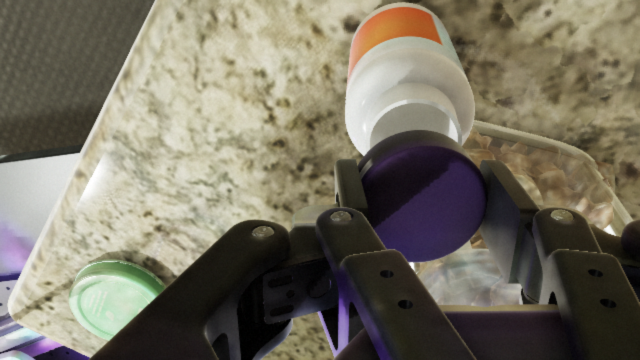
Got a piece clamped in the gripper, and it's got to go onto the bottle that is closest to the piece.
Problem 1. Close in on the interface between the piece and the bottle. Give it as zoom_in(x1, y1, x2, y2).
zoom_in(260, 30, 500, 270)
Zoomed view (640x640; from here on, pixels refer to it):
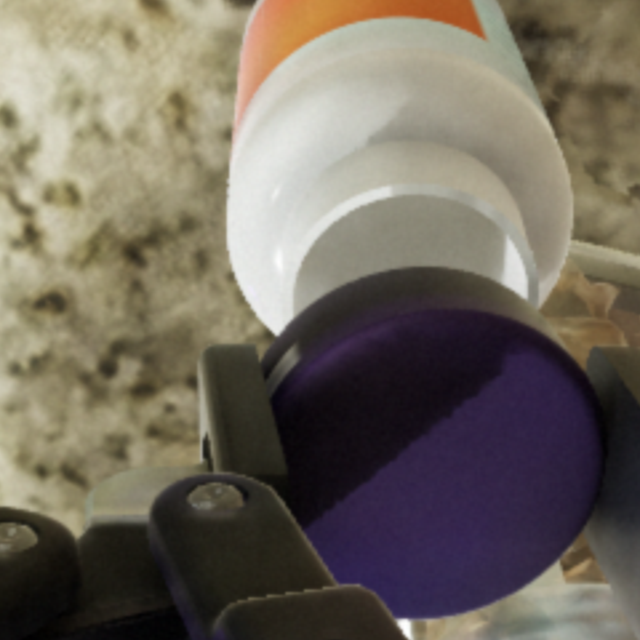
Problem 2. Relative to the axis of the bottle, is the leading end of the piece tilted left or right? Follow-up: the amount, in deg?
8.5 degrees left
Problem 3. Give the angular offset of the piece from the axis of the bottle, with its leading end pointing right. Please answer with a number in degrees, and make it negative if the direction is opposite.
-8.5
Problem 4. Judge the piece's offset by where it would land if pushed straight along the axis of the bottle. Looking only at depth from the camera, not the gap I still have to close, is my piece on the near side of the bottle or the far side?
It's on the far side.
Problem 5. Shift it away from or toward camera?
Toward
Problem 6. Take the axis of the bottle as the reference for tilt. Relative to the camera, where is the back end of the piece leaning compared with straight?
Toward the camera
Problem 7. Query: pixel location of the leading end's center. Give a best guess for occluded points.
(406, 418)
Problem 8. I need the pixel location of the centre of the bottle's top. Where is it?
(408, 302)
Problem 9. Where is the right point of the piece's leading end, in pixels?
(571, 385)
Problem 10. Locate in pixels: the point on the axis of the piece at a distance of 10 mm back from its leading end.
(424, 459)
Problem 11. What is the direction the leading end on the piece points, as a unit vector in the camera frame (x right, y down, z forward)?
[-0.05, -0.46, 0.89]
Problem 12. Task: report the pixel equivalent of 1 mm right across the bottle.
7.6
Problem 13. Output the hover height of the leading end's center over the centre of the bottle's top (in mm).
24.3
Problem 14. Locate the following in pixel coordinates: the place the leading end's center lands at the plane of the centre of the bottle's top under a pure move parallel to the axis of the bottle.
(395, 322)
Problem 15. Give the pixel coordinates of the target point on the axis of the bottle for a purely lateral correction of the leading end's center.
(422, 396)
